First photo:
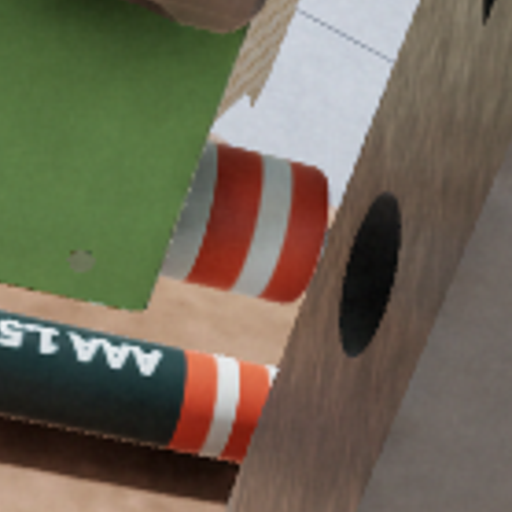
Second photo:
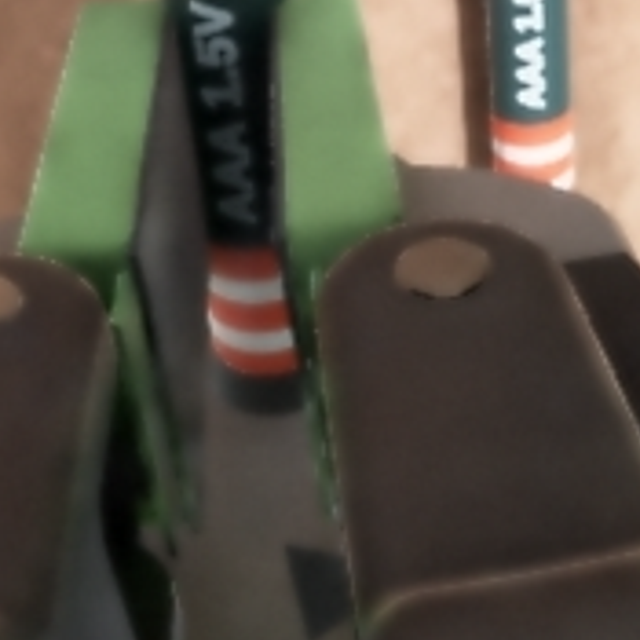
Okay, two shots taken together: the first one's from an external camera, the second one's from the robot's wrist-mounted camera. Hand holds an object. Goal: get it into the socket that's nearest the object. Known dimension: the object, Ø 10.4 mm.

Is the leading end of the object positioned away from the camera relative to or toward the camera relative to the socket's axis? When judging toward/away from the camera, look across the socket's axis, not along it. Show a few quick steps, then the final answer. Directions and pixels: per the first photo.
The first photo: leading end at [321, 240], socket at [369, 274]
The second photo: leading end at [272, 350], socket at [276, 371]
Let g be the gap along the axis, d the offset away from the first photo's camera, and s the offset downward in the first photo
s ≈ -1.6 mm
In the first photo it looks 3.9 mm out along the axis: 0.96 g + 0.29 d = 3.9
In the second photo it looks -0.1 mm across the axis (right is positive): 0.86 d - 0.51 s = -0.1
Solving: g = 4.4 mm, d = -1.1 mm
Answer: toward
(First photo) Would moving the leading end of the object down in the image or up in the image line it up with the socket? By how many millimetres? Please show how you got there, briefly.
Leading end at [321, 240], socket at [369, 274]
Gap along the axis ≈ 4.4 mm
Pushed straight in, it lands at [378, 253]
Its miss has a component of 21.9 px up in the image
Scale that way ≈ 13.44 px/mm
Offset = 21.9 / 13.44 = 1.6 mm
Answer: 1.6 mm down
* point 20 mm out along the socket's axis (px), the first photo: [111, 212]
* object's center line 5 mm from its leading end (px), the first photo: [257, 225]
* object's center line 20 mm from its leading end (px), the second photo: [247, 169]
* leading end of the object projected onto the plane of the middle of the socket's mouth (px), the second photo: [277, 384]
